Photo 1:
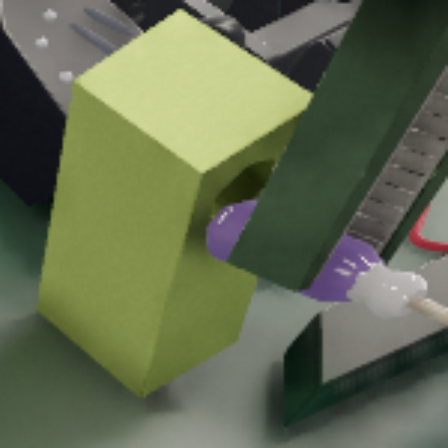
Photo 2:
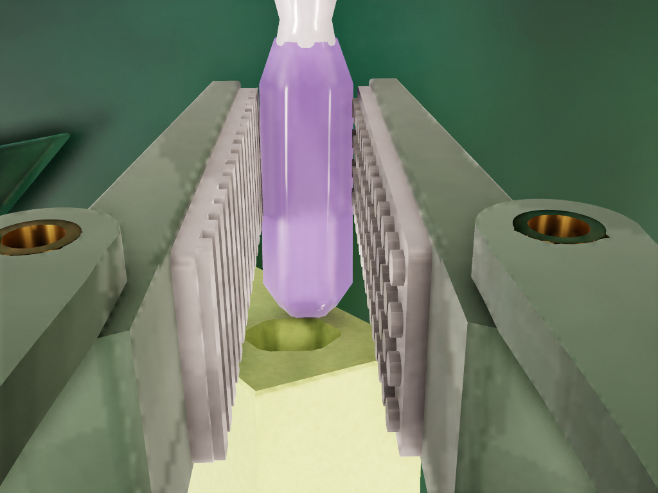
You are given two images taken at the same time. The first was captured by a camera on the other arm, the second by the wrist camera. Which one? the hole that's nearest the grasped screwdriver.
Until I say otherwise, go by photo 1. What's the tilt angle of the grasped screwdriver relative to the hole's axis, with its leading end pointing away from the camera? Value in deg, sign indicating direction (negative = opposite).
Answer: +5
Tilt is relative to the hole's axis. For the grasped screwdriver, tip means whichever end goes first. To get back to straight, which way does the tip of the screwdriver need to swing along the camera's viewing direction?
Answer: Toward the camera
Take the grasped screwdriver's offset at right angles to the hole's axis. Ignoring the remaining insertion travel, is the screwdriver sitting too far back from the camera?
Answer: Yes.
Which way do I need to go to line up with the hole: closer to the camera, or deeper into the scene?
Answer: Closer to the camera.
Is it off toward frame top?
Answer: No
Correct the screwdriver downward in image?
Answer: No
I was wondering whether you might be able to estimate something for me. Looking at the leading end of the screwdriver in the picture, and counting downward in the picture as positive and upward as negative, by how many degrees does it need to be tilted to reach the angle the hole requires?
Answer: -9°
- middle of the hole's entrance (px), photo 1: (242, 189)
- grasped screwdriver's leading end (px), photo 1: (222, 222)
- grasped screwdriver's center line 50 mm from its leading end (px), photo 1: (373, 285)
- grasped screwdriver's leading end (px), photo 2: (308, 304)
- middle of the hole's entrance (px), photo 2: (291, 333)
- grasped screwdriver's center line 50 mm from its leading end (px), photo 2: (305, 25)
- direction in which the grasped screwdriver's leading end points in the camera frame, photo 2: [0.00, 0.92, 0.40]
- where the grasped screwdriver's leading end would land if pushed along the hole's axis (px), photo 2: (308, 319)
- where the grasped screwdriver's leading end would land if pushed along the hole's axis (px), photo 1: (215, 217)
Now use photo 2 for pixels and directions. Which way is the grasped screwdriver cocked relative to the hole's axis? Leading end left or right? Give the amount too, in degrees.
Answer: 0°
